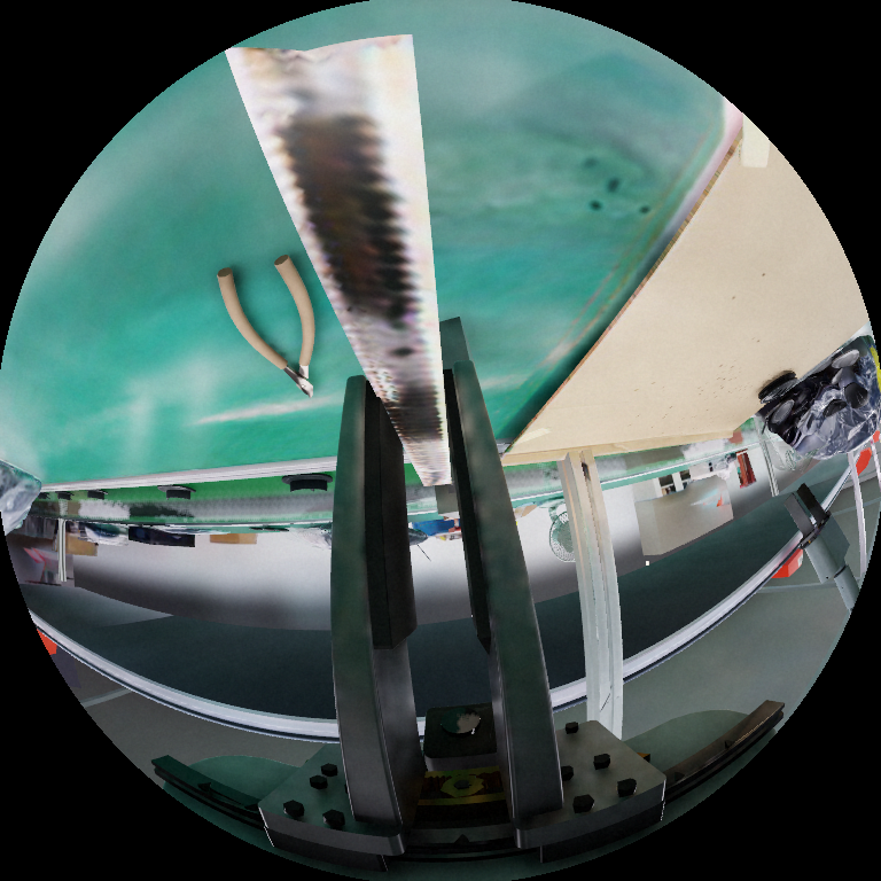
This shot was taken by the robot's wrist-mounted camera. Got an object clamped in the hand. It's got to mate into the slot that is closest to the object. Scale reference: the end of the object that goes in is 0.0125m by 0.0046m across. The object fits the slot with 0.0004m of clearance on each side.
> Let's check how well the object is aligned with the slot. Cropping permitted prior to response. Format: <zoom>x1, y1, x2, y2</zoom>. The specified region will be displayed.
<zoom>380, 420, 510, 550</zoom>
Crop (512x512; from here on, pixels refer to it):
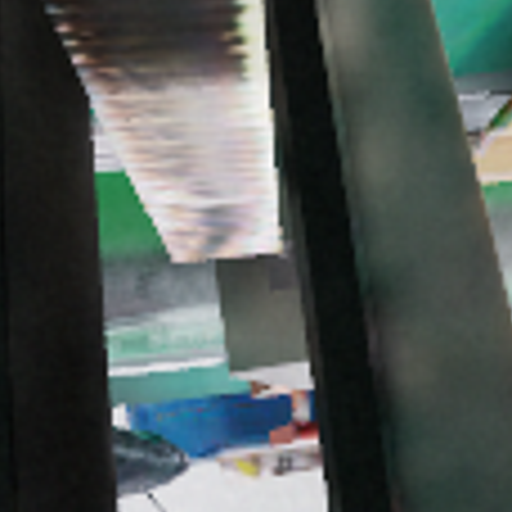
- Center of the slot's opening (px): (322, 257)
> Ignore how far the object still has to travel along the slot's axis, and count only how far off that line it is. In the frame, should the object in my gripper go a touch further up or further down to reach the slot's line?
down
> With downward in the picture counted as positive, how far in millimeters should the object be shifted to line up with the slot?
+2 mm
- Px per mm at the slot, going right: 8.7
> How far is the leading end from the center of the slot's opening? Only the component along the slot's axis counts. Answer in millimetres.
Can't tell exactly from nearly end-on: about 0 to 9 mm. A side view would help.
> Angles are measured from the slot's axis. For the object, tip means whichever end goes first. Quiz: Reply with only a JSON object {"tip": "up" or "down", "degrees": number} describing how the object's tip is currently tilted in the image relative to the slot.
{"tip": "down", "degrees": 4.4}
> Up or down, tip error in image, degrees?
Down 4.4°
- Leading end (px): (226, 238)
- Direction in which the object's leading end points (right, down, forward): [0.05, 0.36, 0.93]
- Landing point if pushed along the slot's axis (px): (232, 242)
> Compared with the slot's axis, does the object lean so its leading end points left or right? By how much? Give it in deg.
Left, 12.1°
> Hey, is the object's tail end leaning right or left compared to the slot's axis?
Right
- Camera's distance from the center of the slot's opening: 13.7 cm
